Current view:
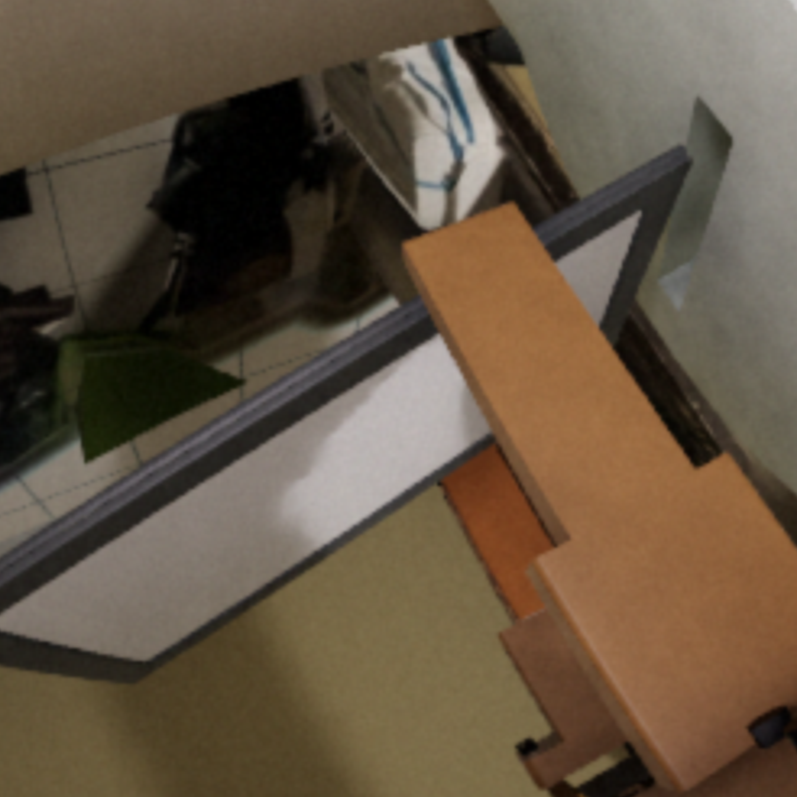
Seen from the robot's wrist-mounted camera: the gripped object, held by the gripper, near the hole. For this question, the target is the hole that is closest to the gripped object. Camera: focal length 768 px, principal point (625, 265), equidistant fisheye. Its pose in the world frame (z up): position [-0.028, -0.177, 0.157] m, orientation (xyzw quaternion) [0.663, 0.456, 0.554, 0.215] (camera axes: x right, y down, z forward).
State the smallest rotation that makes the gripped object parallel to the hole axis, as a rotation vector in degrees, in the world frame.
[7, 0, 15]
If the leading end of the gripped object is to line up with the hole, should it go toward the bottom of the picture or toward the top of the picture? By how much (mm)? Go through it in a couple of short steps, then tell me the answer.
Leading end at (636, 276), hole at (686, 228)
Gap along the axis ≈ 11.4 mm
Pushed straight in, it lands at (691, 243)
Its miss has a component of 15.6 px toward the bottom of the picture
Scale that way ≈ 5.81 px/mm
Offset = 15.6 / 5.81 = 2.7 mm
=> up, 2.7 mm
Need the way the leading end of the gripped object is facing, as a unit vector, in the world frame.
[0.25, 0.96, -0.12]
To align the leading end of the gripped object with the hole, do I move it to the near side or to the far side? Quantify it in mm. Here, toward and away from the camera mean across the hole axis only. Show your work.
Leading end at (636, 276), hole at (686, 228)
Gap along the axis ≈ 11.4 mm
Pushed straight in, it lands at (691, 243)
Its miss has a component of 2.7 px to the far side
Scale that way ≈ 1.78 px/mm
Offset = 2.7 / 1.78 = 1.5 mm
=> near side, 1.5 mm
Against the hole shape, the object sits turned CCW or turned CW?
CCW
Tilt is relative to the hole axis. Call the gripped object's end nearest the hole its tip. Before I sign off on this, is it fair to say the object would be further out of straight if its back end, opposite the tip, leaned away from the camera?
No
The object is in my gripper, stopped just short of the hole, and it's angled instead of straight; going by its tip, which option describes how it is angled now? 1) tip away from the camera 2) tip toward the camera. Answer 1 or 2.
1
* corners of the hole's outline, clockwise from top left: (696, 92), (733, 139), (679, 312), (657, 281)
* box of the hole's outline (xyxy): [657, 92, 733, 312]
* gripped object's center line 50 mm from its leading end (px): (385, 441)
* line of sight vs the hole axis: 72 degrees
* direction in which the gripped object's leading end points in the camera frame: [0.74, -0.48, 0.48]
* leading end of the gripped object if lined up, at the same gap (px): (630, 261)
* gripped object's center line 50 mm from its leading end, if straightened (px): (379, 427)
